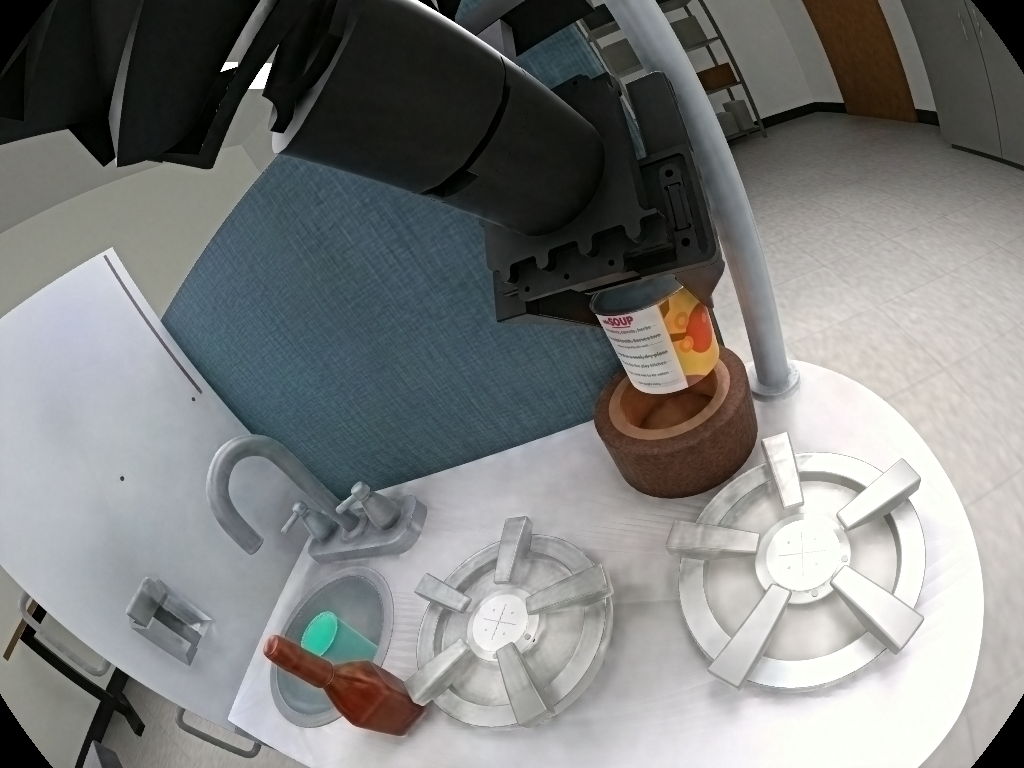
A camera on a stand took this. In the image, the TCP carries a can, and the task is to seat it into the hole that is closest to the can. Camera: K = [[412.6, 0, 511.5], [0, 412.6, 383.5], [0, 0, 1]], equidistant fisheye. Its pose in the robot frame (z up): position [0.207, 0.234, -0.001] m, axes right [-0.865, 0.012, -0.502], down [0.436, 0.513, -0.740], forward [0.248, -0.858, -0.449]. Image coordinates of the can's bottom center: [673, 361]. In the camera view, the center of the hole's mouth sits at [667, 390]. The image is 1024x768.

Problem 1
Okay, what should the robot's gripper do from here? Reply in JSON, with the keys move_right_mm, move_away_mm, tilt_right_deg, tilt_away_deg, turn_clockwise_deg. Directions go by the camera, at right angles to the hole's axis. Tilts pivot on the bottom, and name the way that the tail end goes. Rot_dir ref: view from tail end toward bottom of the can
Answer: {"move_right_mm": -10.3, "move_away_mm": -4.4, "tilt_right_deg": 0, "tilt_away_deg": -1, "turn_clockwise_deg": 0}
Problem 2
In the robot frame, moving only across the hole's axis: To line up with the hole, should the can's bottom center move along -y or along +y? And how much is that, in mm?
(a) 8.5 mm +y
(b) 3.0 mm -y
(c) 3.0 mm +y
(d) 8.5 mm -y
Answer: c
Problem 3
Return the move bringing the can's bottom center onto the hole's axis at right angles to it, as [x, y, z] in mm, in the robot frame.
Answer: [10.8, 3.0, 0.0]
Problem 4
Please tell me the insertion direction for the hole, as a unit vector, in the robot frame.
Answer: [0.00, 0.00, -1.00]
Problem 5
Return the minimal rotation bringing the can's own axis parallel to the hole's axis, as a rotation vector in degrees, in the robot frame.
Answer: [-1, 0, 0]
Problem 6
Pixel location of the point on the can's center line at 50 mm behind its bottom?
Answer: [644, 291]
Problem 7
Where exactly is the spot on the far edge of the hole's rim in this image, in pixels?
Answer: [657, 363]
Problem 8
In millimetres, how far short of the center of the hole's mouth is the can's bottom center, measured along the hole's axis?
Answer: 15.6 mm
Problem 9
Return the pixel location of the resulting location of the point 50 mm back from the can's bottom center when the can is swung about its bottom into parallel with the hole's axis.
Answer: [645, 292]
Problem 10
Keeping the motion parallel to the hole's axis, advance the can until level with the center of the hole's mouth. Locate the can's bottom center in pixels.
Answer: [681, 380]
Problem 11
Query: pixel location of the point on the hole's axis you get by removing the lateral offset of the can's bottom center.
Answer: [659, 371]
